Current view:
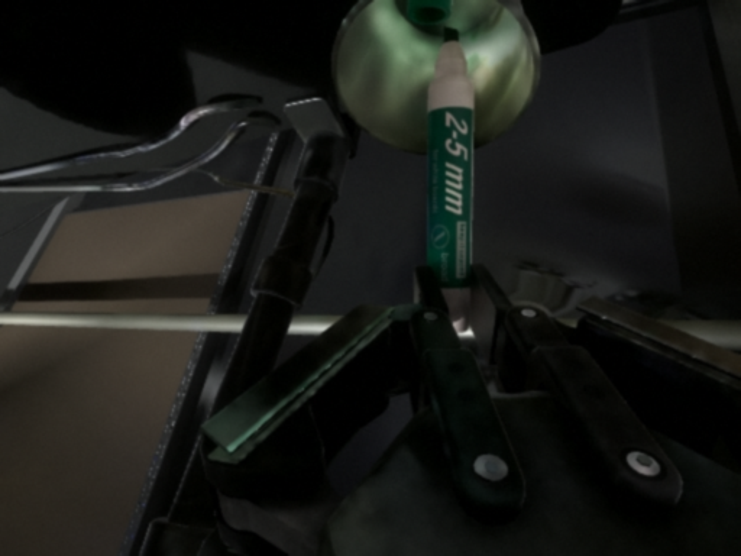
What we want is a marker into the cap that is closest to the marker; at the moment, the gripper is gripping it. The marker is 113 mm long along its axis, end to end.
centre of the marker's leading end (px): [449, 26]
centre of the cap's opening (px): [428, 15]
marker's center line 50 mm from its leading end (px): [448, 165]
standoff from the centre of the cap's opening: 5.5 mm
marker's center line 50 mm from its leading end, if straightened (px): [440, 166]
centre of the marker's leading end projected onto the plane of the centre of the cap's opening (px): [450, 10]
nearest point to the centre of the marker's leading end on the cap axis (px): [428, 30]

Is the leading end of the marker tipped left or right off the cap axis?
left

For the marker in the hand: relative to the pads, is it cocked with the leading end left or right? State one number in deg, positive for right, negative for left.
0

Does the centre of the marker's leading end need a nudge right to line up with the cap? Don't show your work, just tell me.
no

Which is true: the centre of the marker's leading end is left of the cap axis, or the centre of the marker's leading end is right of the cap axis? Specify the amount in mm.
right, 7.9 mm

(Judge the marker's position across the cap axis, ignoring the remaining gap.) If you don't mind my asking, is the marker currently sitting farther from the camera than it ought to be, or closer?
closer

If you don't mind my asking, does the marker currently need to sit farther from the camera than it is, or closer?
farther

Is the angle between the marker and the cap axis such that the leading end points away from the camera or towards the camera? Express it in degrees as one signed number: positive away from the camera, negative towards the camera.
1

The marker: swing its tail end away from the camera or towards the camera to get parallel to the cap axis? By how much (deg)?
away, 1 degree
